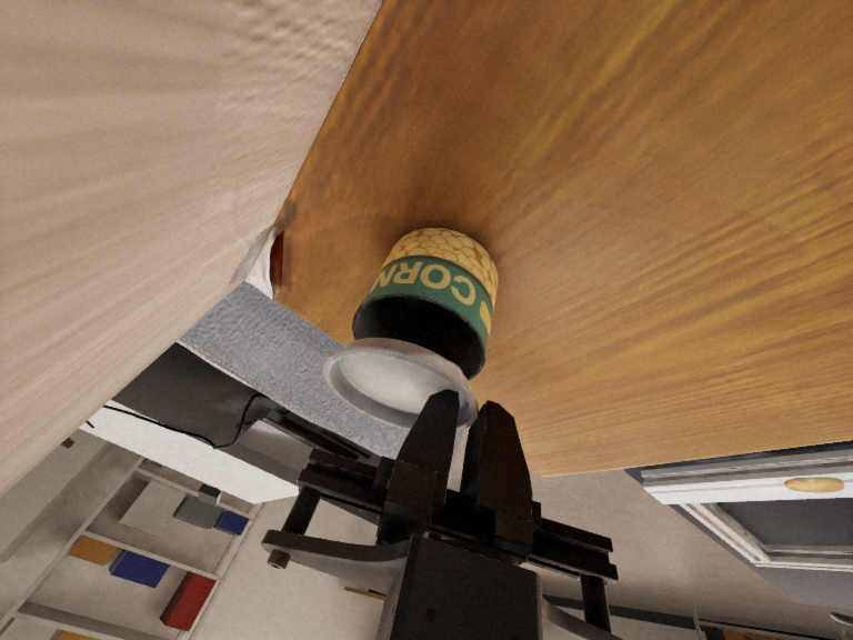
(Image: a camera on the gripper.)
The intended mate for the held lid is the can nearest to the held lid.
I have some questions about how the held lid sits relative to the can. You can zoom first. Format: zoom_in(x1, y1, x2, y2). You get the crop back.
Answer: zoom_in(310, 210, 540, 440)
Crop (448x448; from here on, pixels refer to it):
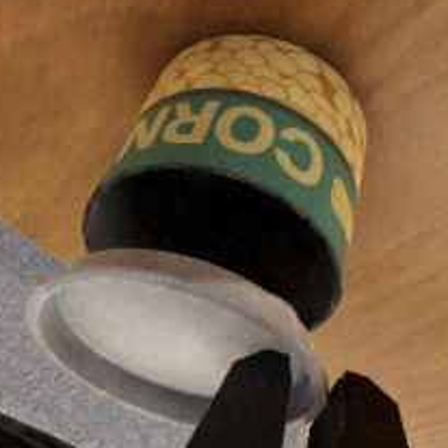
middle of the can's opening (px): (208, 266)
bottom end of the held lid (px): (183, 331)
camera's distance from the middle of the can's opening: 15.7 cm
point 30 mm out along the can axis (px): (170, 372)
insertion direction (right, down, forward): [0.25, -0.70, 0.67]
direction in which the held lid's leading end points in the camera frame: [0.25, -0.75, 0.62]
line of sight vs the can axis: 52.7 deg
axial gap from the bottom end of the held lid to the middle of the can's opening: 0.020 m
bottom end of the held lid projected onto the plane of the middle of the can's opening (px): (207, 265)
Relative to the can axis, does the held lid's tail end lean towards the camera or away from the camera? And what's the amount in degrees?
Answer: 4.0 deg away
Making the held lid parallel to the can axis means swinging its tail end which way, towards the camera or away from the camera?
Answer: towards
